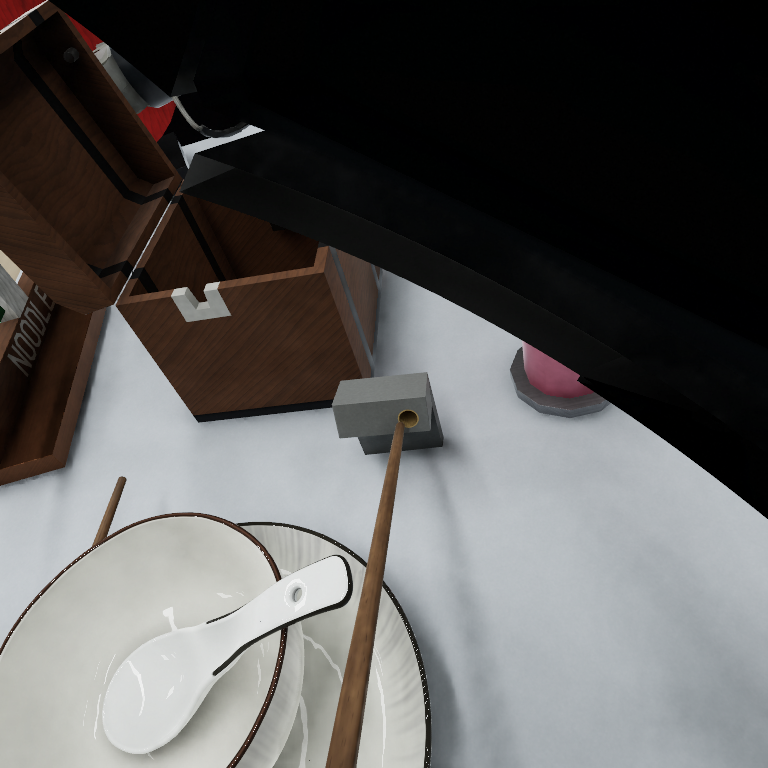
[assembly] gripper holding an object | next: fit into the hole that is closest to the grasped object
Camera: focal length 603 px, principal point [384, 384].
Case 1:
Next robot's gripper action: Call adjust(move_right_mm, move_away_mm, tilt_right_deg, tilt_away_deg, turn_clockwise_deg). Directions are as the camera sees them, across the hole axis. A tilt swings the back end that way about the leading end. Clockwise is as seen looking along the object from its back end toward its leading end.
adjust(3.3, -3.4, 1, 3, 0)
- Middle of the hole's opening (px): [408, 418]
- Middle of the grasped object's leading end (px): [400, 425]
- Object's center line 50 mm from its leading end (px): [390, 483]
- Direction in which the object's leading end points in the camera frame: [0.11, -0.40, 0.91]
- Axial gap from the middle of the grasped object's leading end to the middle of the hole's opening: 1 mm
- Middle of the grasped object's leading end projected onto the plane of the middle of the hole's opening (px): [400, 423]
